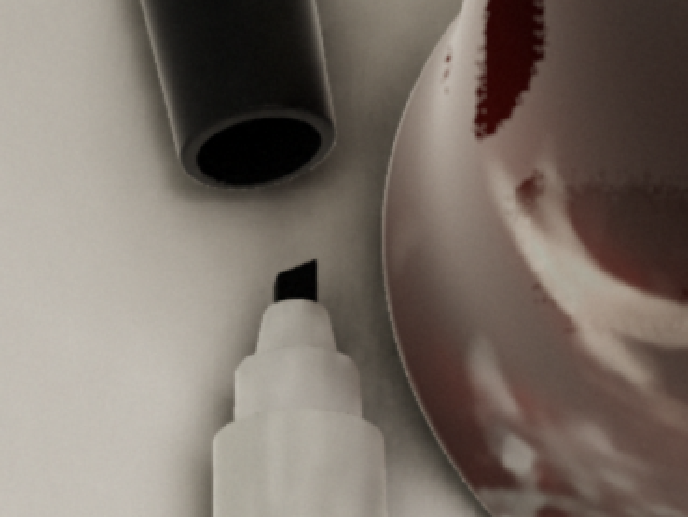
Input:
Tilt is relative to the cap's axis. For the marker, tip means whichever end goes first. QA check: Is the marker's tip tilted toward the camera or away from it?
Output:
The tip is tilted 6° away from the camera.
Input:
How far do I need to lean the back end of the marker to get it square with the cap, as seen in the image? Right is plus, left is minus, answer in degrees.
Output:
8°
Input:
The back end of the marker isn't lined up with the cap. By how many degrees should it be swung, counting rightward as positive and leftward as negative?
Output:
+8°
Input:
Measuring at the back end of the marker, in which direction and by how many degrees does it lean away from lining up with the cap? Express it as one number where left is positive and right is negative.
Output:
+8°
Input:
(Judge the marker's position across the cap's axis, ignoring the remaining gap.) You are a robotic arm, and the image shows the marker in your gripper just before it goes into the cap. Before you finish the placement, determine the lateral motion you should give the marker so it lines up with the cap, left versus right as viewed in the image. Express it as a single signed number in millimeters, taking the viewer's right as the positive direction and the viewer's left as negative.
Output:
-2 mm
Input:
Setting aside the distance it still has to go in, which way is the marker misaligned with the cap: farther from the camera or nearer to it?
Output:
Nearer
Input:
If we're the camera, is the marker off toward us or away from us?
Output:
toward us
